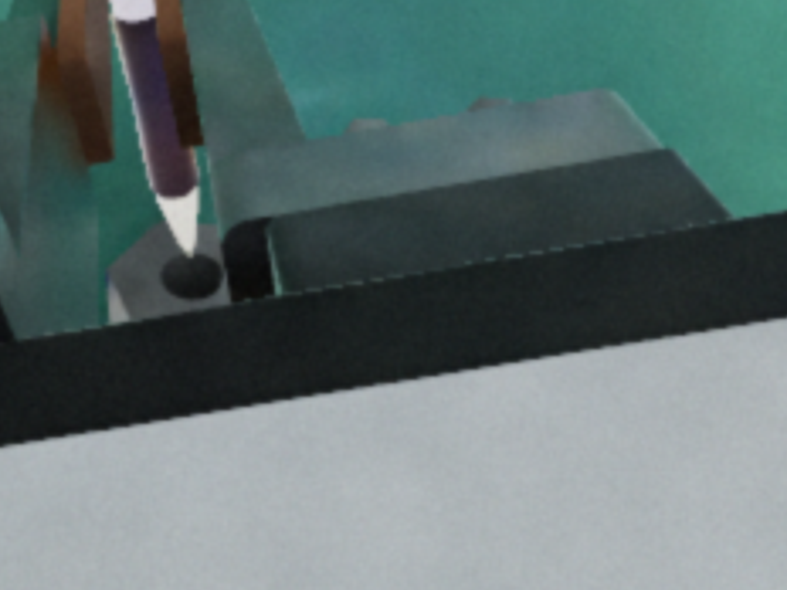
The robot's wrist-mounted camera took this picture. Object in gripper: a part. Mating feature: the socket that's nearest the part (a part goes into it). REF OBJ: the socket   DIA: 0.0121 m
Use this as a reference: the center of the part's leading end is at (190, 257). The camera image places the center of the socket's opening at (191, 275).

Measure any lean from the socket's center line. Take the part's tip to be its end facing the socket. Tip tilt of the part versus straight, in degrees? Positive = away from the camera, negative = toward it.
+2.1°
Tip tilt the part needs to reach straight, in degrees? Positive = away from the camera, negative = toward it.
-2.1°
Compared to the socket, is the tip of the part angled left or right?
Right.
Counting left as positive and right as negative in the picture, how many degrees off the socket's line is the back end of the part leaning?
7.8°
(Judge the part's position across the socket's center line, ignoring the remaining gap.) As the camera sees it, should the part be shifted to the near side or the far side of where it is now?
the near side
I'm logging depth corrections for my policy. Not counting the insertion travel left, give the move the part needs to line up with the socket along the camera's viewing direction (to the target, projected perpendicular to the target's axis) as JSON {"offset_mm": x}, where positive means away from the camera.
{"offset_mm": -3.7}
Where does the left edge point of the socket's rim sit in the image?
(160, 275)
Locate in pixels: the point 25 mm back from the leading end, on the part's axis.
(171, 163)
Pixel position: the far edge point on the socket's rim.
(191, 252)
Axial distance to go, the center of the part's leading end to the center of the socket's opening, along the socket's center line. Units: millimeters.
1.1 mm
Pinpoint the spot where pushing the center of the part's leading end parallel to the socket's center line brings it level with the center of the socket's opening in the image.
(190, 261)
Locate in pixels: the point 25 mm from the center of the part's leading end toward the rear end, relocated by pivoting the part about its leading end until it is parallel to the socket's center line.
(190, 158)
